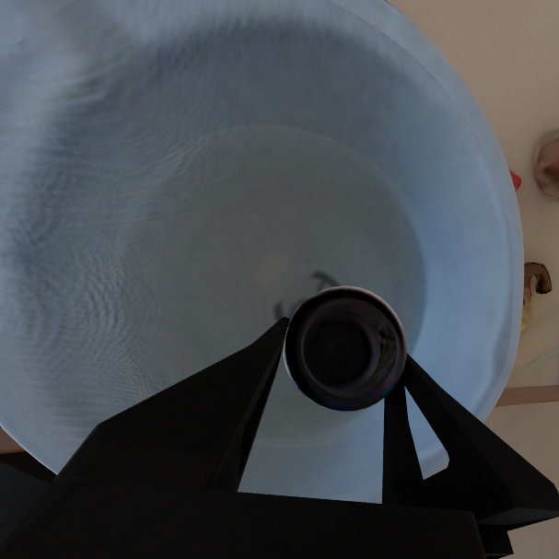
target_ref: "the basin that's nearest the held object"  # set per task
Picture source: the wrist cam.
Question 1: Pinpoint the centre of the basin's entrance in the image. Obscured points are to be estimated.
(324, 324)
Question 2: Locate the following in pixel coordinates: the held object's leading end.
(340, 350)
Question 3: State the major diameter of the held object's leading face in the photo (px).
109 px
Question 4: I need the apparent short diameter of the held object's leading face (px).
106 px
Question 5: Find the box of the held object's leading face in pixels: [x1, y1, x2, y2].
[283, 296, 390, 406]
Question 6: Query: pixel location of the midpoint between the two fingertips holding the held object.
(343, 343)
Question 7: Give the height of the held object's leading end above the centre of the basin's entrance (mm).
20.4 mm
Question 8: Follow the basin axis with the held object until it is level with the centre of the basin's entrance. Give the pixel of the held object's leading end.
(330, 341)
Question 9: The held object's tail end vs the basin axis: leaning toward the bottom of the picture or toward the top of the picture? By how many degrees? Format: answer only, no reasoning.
up, 19 degrees
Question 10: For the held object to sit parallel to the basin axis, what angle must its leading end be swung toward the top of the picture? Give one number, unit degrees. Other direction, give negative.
19
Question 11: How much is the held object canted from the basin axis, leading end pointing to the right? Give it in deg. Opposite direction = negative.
1
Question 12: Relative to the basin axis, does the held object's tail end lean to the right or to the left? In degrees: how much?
left, 1 degree
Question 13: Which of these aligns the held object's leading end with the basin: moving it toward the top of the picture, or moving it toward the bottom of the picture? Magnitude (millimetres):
up, 10.3 mm
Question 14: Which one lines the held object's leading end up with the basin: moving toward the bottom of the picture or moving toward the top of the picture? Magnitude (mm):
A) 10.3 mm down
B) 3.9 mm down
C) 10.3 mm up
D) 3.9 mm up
C
